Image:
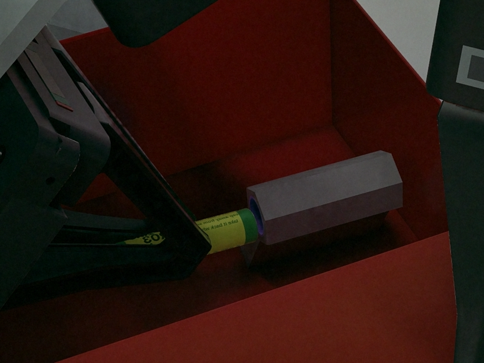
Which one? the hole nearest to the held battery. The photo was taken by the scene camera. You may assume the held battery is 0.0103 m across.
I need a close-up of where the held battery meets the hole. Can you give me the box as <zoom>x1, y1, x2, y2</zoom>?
<zoom>180, 180, 280, 280</zoom>
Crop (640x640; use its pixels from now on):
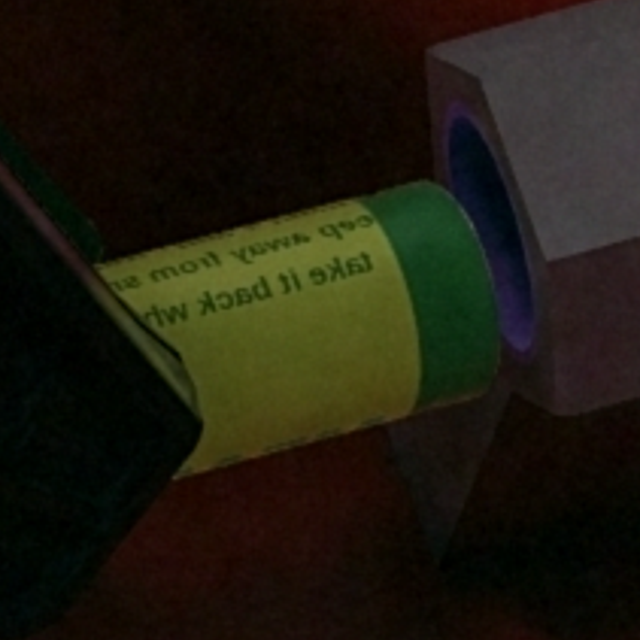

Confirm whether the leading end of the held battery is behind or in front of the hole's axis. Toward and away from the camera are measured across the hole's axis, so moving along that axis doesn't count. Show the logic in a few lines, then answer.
Leading end at [480, 280], hole at [490, 232]
Gap along the axis ≈ 1.5 mm
Pushed straight in, it lands at [511, 271]
Its miss has a component of 9.4 px toward the viewer
Scale that way ≈ 4.91 px/mm
Offset = 9.4 / 4.91 = 1.9 mm
So: in front

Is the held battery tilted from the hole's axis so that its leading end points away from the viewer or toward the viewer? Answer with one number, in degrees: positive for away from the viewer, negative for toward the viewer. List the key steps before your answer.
If it were straight, the held battery would be seen about 77° from end-on
It's seen about 70° from end-on
Its rear end leans 77 - 70 = 7° toward the viewer, so its leading end points away from the viewer
So: 7

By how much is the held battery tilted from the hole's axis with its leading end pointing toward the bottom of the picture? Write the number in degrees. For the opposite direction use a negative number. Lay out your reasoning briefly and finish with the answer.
Leading end at [480, 280]
10 mm back along its center line: [281, 333]
If it were straight, that would be at [275, 338]
The difference has a component of 3.2 px toward the top of the picture
At about 21.84 px/mm, that's 3.2 / 21.84 = 0.1 mm
Its rear end leans asin(0.1 / 10) = 1° that way, so its leading end points toward the bottom of the picture
So: 1
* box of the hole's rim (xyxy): [448, 115, 533, 350]
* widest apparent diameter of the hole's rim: 243 px
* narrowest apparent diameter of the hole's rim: 55 px
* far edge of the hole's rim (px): [464, 240]
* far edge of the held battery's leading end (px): [444, 290]
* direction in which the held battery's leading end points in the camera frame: [0.91, -0.23, 0.34]
